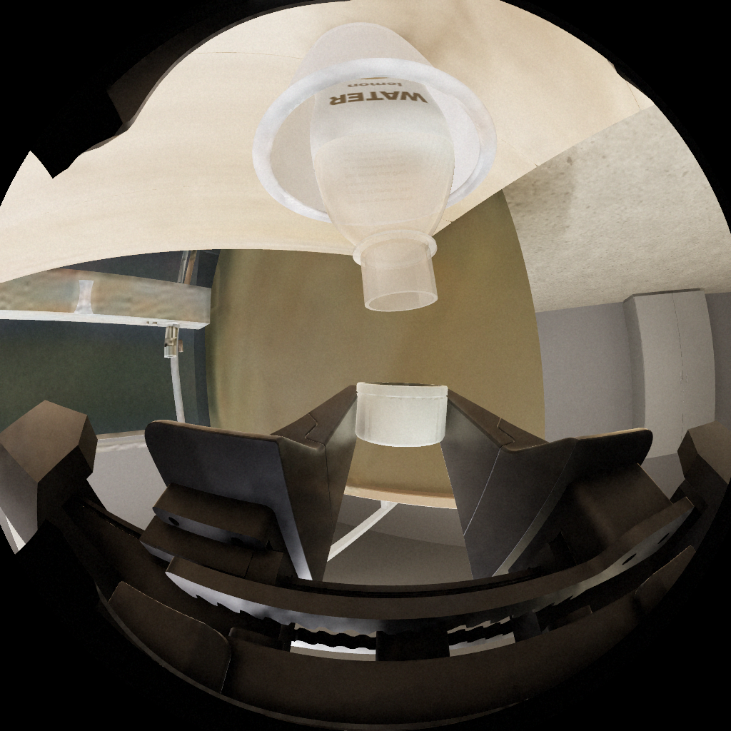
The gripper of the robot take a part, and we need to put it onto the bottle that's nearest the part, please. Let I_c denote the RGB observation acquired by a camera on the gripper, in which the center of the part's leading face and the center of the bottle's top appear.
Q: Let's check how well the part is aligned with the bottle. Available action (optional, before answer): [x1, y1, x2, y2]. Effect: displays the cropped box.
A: [280, 230, 500, 450]
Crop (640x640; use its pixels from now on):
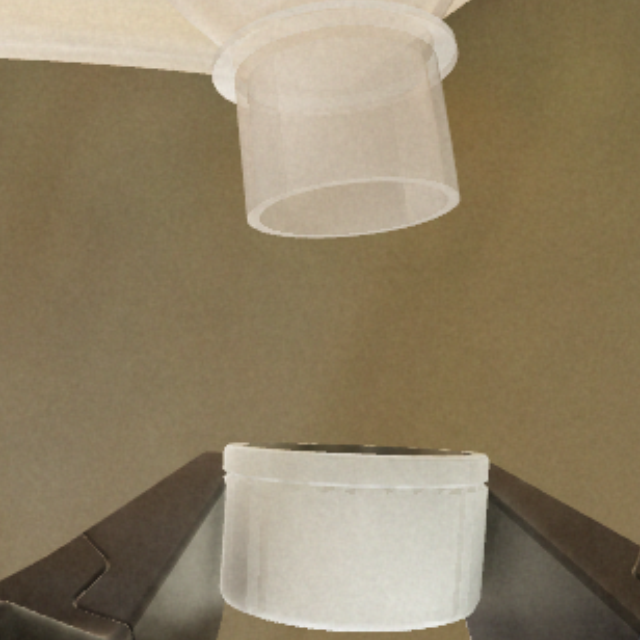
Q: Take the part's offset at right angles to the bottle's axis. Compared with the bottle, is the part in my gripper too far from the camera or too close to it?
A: It's too far from the camera.
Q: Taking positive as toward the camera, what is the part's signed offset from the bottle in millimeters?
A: -8.0 mm
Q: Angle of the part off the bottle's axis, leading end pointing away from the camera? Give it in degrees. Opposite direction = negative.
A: -1
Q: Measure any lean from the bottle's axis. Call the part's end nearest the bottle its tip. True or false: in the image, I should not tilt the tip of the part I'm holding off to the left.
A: False
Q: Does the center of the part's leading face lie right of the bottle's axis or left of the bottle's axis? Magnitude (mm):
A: Left, 2.5 mm
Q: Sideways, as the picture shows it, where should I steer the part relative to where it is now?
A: Further right
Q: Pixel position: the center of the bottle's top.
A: [354, 211]
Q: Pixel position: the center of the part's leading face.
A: [356, 449]
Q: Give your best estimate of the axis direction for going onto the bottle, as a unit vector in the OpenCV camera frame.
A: [-0.08, -1.00, 0.05]
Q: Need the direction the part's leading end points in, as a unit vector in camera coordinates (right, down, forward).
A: [0.04, -1.00, 0.03]
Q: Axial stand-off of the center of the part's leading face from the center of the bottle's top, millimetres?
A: 27.4 mm
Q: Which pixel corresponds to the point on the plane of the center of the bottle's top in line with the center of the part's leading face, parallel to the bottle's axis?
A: [335, 230]
